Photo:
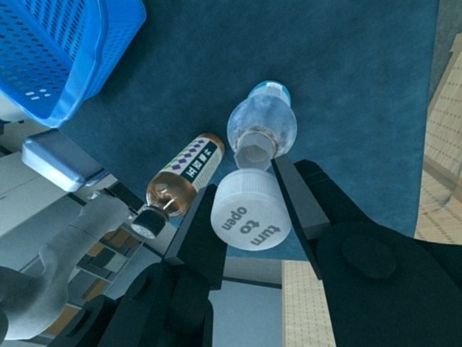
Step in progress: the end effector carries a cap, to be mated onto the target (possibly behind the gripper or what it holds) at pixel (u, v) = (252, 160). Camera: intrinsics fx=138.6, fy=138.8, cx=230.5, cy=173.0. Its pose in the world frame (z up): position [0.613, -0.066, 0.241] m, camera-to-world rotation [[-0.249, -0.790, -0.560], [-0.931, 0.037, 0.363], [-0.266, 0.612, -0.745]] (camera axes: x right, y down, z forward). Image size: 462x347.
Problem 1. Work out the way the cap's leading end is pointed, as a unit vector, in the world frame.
[-0.14, 0.18, -0.97]

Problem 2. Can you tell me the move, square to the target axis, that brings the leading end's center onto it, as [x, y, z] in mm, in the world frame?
[-1.0, 4.2, 0.0]

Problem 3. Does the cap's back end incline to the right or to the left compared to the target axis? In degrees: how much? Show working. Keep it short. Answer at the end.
Leading end at (249, 197)
10 mm back along its center line: (249, 213)
If it were straight, that would be at (245, 215)
The difference has a component of 2.9 px to the right
At about 2.5 px/mm, that's 2.9 / 2.5 = 1.2 mm
Its back end leans asin(1.2 / 10) = 7° that way, so its leading end points to the left
Answer: Right, 7°

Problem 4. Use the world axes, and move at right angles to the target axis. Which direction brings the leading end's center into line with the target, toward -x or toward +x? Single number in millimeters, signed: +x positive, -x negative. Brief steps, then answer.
Move to the right ≈ -3.6 mm, along [-0.35, -0.94, 0.00]
Move away from the viewer ≈ 2.4 mm, along [-0.94, 0.35, 0.00]
x: -3.6 × -0.35 + 2.4 × -0.94 = -1.0 mm
Answer: -1.0

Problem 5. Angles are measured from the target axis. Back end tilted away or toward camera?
toward

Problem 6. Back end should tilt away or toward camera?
away
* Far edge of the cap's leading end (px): (244, 220)
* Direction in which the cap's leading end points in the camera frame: [0.13, -0.48, 0.87]
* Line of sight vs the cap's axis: 38°
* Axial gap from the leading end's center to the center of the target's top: 34.1 mm
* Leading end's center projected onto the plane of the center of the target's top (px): (258, 158)
